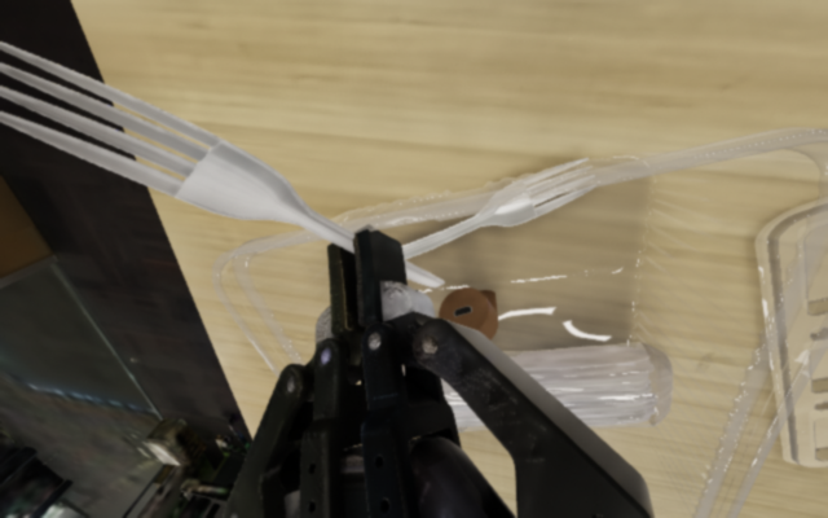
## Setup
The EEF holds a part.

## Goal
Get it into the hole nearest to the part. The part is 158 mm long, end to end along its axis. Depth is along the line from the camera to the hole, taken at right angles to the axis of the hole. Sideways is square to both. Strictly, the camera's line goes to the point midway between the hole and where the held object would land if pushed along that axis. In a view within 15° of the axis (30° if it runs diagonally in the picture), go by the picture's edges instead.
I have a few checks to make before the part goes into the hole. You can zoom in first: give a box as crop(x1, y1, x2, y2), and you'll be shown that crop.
crop(370, 230, 500, 360)
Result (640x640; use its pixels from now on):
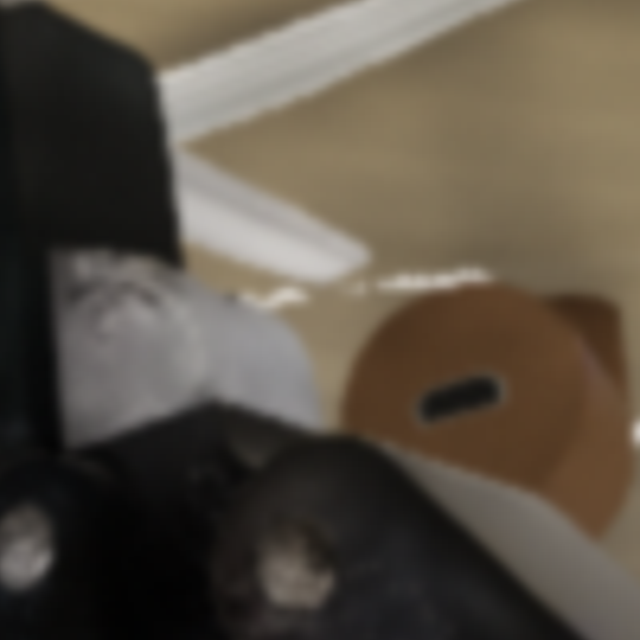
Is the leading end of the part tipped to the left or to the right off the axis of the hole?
Right
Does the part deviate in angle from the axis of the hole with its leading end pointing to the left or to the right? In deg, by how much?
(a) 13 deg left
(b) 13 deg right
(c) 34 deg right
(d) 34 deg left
b
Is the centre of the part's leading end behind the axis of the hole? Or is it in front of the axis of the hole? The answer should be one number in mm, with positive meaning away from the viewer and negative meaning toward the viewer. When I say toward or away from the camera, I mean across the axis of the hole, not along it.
0
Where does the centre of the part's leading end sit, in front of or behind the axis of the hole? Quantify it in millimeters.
0 mm
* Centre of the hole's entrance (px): [458, 397]
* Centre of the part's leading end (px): [347, 268]
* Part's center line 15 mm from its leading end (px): [273, 233]
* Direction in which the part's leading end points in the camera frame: [0.59, 0.31, 0.74]
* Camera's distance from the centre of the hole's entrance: 20.1 cm
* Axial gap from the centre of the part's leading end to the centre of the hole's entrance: 36 mm
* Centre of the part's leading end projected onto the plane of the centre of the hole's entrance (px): [461, 393]
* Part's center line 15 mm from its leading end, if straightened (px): [289, 204]
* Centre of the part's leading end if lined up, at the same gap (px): [344, 272]
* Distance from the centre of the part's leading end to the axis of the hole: 1 mm
